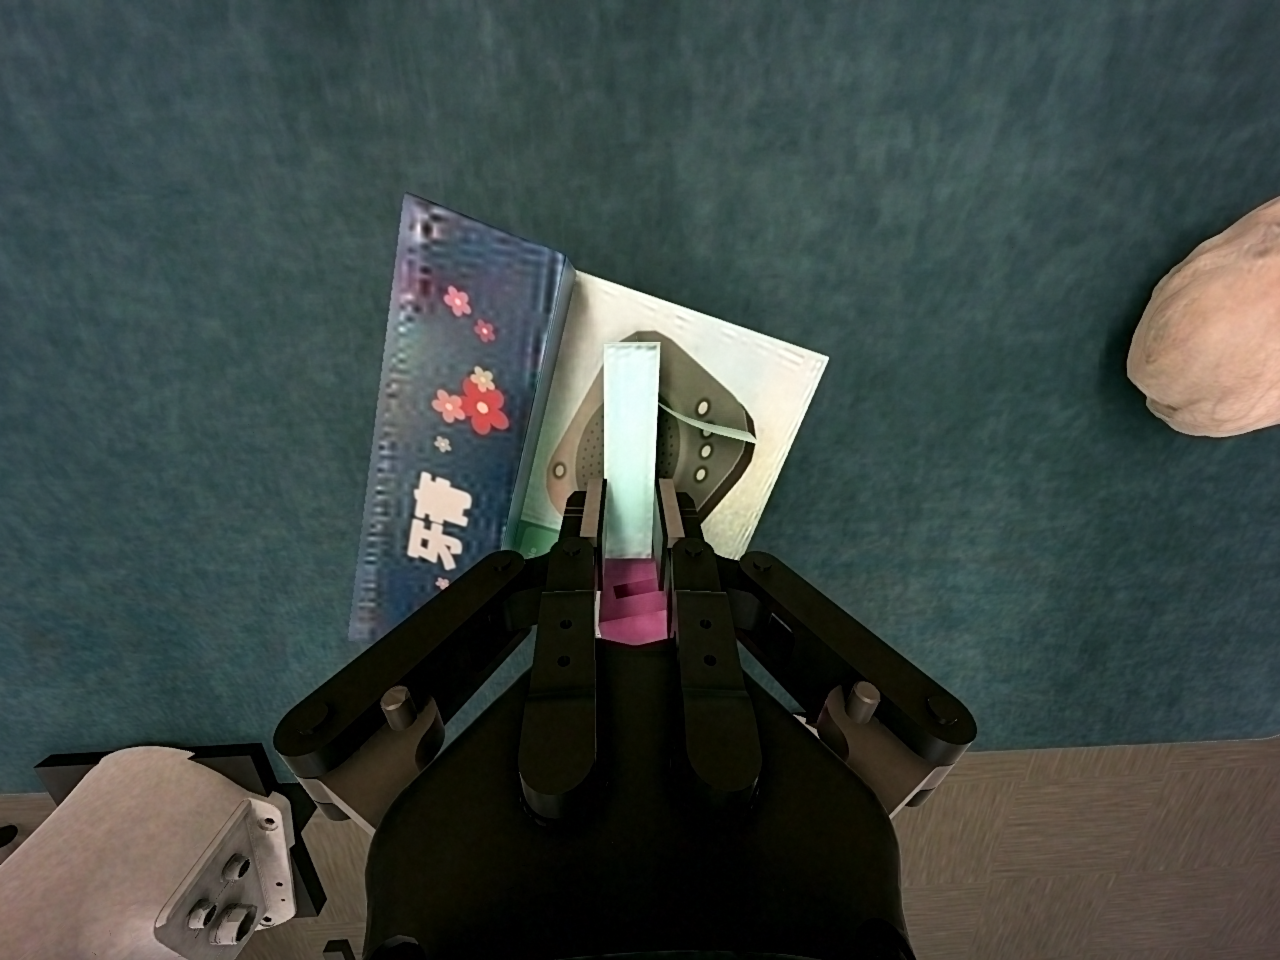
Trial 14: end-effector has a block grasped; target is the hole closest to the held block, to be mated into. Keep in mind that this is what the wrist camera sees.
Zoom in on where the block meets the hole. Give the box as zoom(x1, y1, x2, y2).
zoom(460, 380, 740, 660)
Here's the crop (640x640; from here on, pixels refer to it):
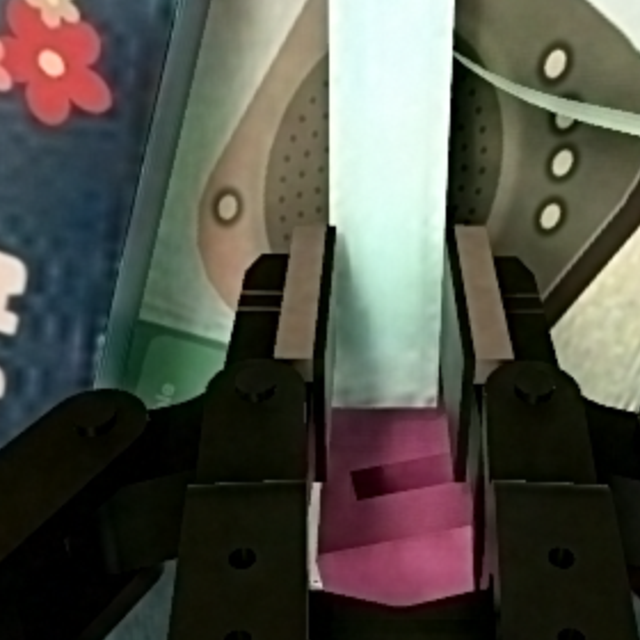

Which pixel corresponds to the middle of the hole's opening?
(410, 474)

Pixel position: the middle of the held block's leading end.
(385, 400)

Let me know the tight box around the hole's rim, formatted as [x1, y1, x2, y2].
[349, 448, 474, 501]

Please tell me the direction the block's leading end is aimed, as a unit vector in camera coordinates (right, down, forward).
[-0.02, 0.94, 0.33]

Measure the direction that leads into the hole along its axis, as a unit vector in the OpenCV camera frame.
[0.18, 0.93, 0.31]

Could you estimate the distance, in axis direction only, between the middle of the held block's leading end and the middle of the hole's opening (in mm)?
5.9

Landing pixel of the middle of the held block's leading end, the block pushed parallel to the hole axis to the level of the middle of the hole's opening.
(391, 430)

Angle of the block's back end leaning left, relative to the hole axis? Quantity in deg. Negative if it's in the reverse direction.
-11.5

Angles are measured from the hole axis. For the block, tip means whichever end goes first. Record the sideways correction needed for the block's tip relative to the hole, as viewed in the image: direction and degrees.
Right, 11.5°

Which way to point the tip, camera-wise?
Toward the camera.

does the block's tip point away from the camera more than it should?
yes

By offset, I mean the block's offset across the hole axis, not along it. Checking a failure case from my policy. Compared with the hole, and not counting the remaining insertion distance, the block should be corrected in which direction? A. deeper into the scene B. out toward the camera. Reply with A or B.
B

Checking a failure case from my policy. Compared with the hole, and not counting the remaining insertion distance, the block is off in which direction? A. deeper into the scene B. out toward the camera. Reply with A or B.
A

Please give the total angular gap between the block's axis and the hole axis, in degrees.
11.7
